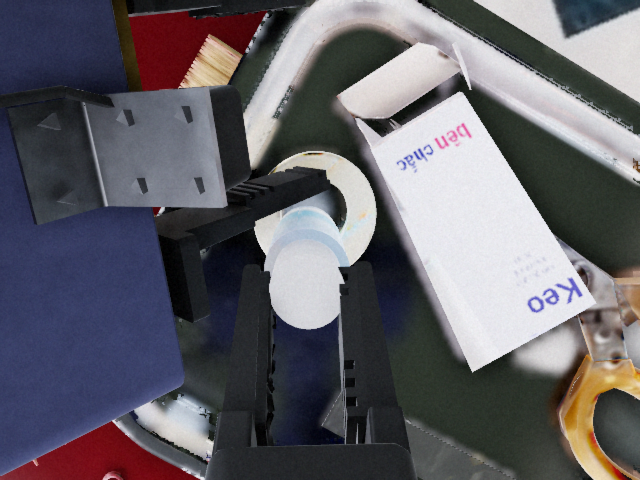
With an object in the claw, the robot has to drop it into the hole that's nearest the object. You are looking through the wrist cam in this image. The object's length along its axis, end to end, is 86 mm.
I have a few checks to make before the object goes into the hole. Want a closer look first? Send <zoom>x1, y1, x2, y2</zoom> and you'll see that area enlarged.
<zoom>200, 140, 360, 300</zoom>
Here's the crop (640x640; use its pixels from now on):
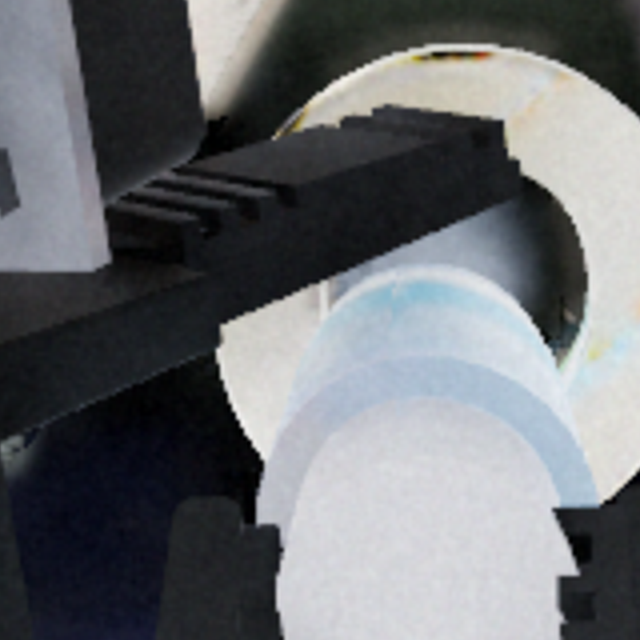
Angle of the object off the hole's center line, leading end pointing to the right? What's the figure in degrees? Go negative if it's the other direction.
+1
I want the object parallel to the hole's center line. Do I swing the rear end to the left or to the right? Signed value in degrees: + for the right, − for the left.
+1
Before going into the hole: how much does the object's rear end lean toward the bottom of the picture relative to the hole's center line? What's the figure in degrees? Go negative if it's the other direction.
0
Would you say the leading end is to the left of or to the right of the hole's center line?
Left
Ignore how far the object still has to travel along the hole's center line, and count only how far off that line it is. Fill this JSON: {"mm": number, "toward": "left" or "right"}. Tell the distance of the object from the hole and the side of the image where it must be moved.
{"mm": 3, "toward": "right"}
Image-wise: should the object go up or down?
Up
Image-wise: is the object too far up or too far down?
Too far down
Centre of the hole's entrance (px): x=459, y=303
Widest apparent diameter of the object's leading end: 250 px
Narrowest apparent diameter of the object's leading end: 240 px
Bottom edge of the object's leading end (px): x=429, y=509
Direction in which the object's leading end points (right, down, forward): [-0.02, -0.14, 0.99]
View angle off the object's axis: 8 degrees
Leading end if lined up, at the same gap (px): x=465, y=338
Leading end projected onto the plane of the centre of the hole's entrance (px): x=426, y=346
